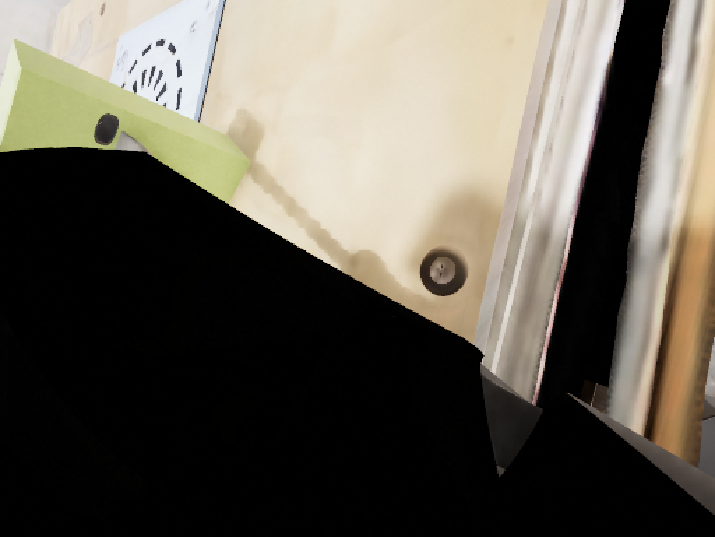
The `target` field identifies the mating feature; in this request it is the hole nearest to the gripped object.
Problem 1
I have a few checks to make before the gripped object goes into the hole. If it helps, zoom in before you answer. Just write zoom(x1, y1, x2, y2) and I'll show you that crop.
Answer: zoom(40, 60, 180, 200)
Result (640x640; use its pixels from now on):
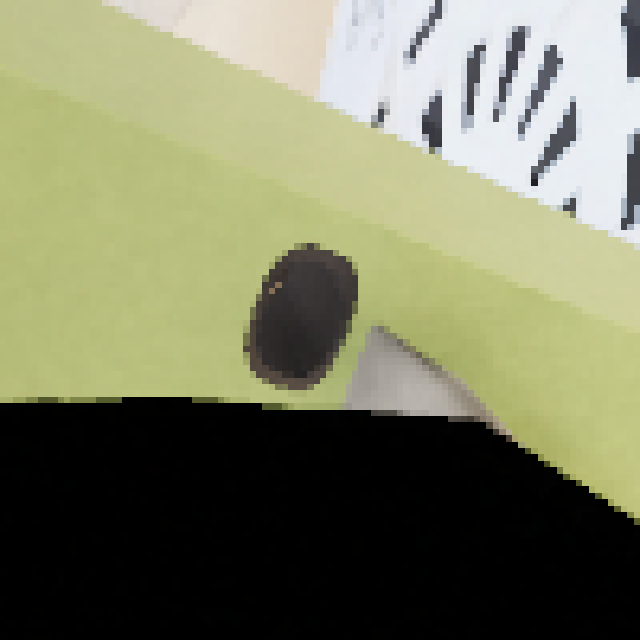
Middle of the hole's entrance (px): (301, 319)
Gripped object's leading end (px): (362, 367)
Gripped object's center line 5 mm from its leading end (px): (396, 396)
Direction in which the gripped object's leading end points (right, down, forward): [-0.75, -0.56, 0.35]
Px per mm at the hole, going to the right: 15.3
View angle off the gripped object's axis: 33 deg
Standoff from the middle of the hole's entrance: 0.3 mm
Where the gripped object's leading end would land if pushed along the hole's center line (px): (361, 365)
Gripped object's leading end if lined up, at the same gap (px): (302, 321)
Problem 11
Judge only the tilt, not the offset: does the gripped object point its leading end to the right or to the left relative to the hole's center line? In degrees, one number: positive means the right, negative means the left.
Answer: -14
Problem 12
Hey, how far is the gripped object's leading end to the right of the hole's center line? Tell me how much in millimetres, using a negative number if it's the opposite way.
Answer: +2.2
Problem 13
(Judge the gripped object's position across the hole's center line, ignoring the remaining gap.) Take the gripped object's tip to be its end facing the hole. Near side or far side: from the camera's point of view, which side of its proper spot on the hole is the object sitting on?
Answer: Far side
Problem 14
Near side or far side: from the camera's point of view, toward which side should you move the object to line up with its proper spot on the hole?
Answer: Near side
